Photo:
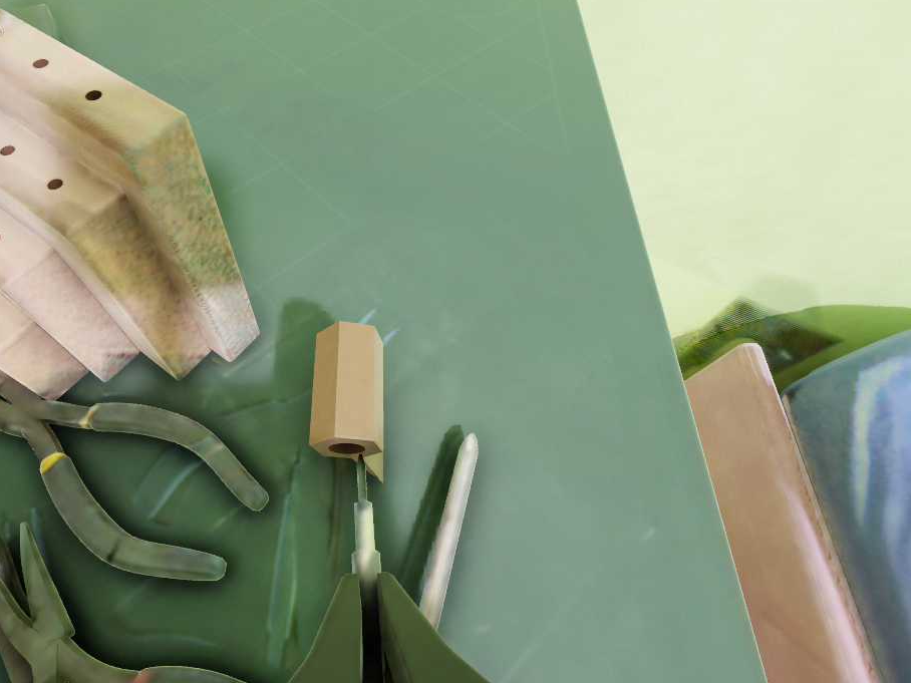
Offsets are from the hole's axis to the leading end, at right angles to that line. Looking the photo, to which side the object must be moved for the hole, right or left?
Left

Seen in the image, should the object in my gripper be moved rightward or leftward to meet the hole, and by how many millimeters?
Leftward, 3.4 mm

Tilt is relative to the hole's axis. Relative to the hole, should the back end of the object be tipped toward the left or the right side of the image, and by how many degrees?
Toward the left side, 3.7 degrees

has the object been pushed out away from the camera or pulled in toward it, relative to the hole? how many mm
pushed out away from the camera, 3.1 mm
